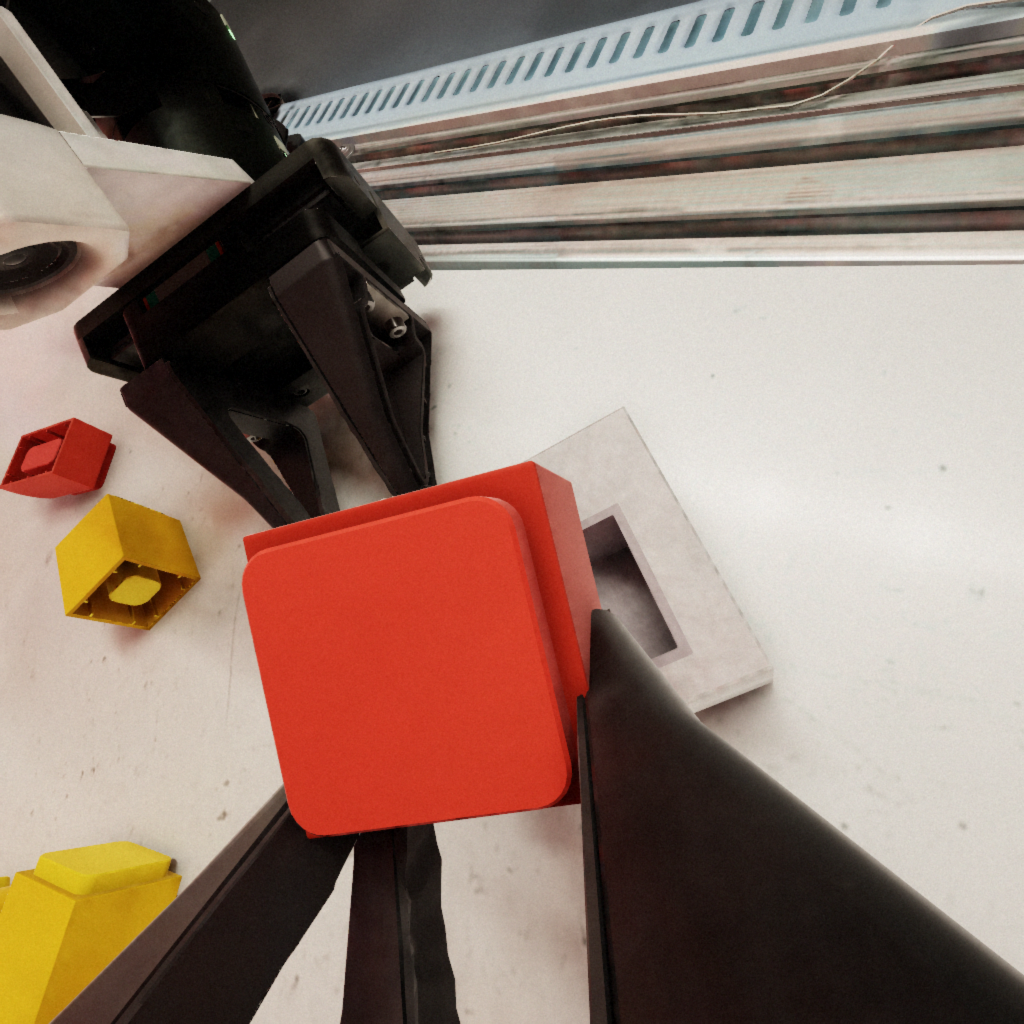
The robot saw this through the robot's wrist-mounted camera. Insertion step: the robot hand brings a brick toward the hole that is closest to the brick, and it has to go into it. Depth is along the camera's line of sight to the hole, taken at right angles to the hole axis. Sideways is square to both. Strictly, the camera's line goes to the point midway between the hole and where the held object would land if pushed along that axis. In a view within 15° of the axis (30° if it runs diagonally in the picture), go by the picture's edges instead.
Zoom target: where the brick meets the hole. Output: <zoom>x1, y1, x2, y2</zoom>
<zoom>250, 270, 860, 880</zoom>
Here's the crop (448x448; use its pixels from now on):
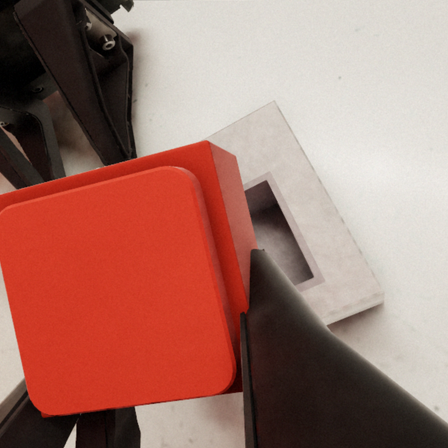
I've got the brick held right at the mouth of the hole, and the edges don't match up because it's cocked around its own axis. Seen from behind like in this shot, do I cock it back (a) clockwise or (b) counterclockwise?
b
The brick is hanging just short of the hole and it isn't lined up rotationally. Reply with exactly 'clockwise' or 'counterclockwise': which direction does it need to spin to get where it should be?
counterclockwise
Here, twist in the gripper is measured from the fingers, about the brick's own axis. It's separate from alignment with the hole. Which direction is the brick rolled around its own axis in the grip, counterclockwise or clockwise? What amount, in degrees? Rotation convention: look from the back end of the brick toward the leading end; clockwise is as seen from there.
clockwise, 13°
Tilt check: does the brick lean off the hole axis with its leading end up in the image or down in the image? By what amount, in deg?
up, 13°
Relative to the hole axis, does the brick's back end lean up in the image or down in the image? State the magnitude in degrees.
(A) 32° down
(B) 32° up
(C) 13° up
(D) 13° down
D
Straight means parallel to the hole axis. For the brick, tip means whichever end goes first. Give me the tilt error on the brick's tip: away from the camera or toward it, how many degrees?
Away from the camera, 22°
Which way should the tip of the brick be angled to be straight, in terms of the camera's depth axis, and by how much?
Toward the camera, 22°
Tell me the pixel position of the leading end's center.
[184, 239]
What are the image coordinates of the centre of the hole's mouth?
[239, 248]
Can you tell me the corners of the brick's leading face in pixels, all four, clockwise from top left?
[105, 187], [235, 154], [269, 295], [135, 319]
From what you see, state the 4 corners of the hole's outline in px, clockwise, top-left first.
[178, 224], [266, 179], [314, 277], [210, 322]
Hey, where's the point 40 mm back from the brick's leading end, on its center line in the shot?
[115, 289]
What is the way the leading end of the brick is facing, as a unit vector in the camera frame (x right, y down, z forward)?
[0.20, -0.01, 0.98]
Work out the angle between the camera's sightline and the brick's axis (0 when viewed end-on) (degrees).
16°
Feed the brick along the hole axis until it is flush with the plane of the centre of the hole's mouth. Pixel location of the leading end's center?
[232, 264]
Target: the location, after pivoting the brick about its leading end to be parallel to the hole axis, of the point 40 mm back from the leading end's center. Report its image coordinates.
[64, 175]
